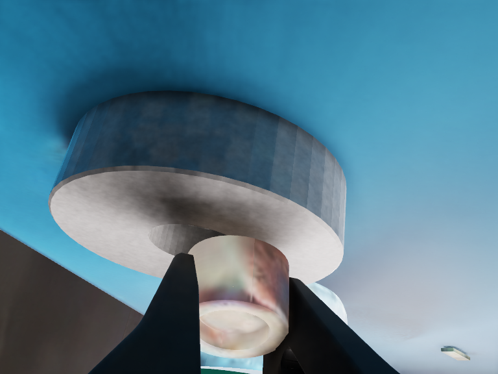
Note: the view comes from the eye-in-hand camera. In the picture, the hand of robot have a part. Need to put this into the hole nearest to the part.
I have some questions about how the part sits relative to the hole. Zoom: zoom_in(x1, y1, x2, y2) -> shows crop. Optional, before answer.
zoom_in(140, 84, 430, 374)
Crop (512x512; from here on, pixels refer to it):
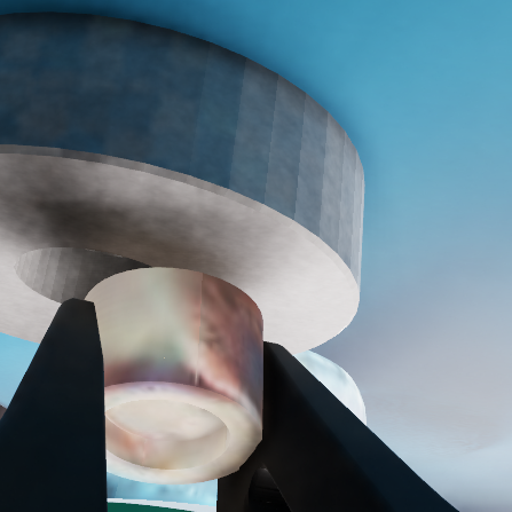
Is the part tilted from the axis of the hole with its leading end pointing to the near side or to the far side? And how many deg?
14 deg to the far side
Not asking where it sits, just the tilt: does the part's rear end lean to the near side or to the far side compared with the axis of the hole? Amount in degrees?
14 deg to the near side
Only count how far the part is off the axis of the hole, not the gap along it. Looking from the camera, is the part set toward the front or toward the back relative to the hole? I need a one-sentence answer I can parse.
It is set toward the front.
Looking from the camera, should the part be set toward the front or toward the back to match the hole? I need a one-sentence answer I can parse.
It should be set toward the back.
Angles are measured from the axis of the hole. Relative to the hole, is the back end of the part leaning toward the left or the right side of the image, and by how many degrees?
Toward the right side, 3 degrees
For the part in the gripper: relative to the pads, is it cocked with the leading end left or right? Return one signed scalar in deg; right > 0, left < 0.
1
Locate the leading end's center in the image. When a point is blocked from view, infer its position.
x=172, y=321
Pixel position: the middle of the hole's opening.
x=99, y=285
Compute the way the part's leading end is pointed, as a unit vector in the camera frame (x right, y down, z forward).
[0.06, -0.74, 0.67]
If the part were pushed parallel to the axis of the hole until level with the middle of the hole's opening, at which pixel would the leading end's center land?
x=179, y=278
